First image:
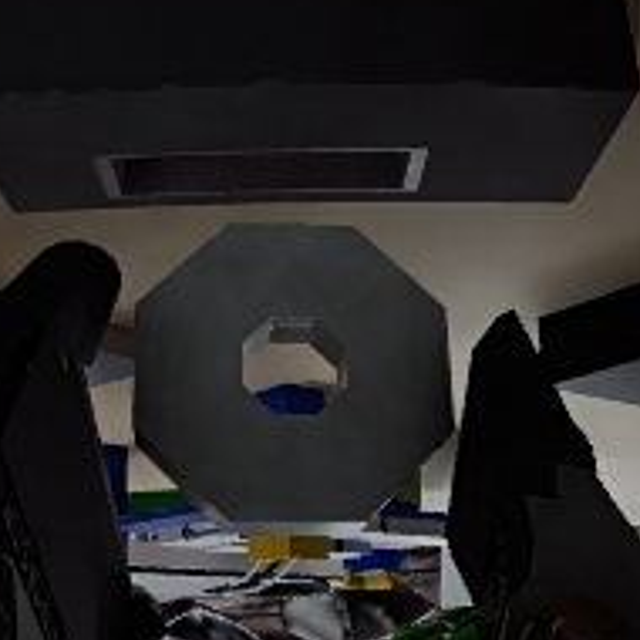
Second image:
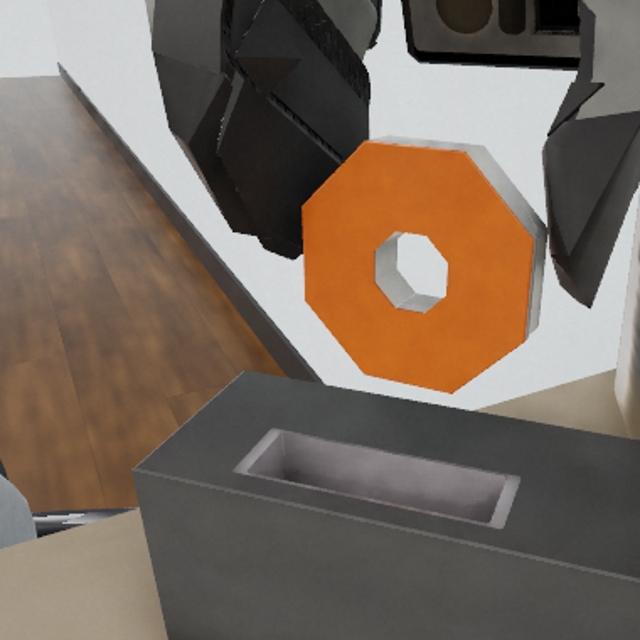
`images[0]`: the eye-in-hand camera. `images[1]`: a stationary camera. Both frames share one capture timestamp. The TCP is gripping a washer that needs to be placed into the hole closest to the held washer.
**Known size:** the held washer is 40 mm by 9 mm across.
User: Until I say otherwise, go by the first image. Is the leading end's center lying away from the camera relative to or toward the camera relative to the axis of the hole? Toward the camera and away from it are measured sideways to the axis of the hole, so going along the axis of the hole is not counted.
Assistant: Toward
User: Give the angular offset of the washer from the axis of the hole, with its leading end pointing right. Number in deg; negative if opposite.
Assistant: 0
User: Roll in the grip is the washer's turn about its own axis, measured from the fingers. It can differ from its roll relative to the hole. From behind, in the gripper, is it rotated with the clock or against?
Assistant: with
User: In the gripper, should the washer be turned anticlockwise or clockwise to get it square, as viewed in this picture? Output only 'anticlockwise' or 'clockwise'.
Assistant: anticlockwise
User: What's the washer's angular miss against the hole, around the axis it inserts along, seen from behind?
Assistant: 5 degrees clockwise
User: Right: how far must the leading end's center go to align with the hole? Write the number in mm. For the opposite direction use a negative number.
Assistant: -4
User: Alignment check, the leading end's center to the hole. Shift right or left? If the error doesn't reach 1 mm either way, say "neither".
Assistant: Left
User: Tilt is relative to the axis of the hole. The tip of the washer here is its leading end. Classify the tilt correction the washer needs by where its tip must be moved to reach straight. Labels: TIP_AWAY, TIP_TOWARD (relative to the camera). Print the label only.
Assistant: TIP_TOWARD
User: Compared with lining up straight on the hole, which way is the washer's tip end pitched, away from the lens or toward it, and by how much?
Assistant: Away from the lens, 5°
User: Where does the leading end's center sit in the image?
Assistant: [288, 238]
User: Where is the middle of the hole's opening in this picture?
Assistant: [260, 172]
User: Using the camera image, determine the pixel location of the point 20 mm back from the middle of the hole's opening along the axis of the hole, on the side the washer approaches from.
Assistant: [262, 297]
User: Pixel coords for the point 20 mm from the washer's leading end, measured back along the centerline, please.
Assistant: [291, 376]
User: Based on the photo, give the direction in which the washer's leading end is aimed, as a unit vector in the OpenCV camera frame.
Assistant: [-0.01, -0.96, 0.28]
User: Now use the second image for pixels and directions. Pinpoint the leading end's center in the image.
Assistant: [417, 375]
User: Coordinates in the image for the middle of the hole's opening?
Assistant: [377, 474]
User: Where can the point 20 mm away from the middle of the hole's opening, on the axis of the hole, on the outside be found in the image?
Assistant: [374, 375]
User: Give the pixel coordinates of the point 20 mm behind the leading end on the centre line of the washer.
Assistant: [420, 266]
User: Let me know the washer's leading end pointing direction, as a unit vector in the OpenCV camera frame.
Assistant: [-0.05, 0.92, 0.39]
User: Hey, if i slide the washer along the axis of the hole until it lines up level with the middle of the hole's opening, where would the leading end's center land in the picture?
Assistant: [417, 446]
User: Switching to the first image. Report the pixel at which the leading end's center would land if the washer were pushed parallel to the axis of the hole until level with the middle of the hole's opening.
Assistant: [286, 140]
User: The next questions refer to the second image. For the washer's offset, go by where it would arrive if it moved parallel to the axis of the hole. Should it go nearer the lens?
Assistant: Yes
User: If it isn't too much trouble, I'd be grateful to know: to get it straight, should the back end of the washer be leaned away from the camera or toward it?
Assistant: Toward
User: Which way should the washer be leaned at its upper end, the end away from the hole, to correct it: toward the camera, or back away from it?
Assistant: Toward the camera
